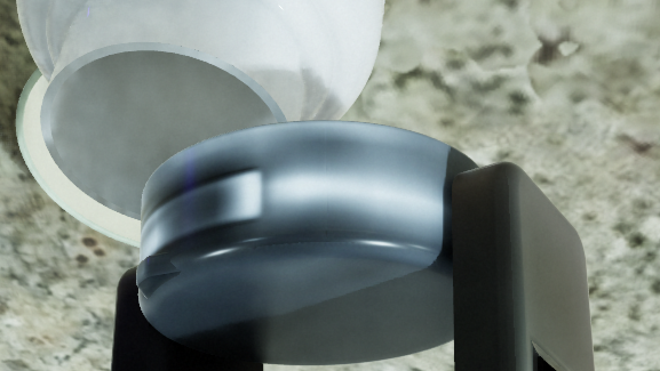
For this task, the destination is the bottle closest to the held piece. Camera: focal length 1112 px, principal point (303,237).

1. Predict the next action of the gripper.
Swing the held piece's tail end 9° left and 16° toward the camera, pivoting on its leading end. Move the held piece 19 mm left and 4 mm away from the camera. Then slide it straight on.
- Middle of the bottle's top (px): (167,142)
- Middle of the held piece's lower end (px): (316,202)
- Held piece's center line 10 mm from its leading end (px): (317,282)
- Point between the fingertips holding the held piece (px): (341,244)
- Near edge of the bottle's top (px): (178,44)
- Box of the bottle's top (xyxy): [41, 42, 293, 227]
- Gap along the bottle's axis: 9 mm
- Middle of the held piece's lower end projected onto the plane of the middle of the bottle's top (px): (322,148)
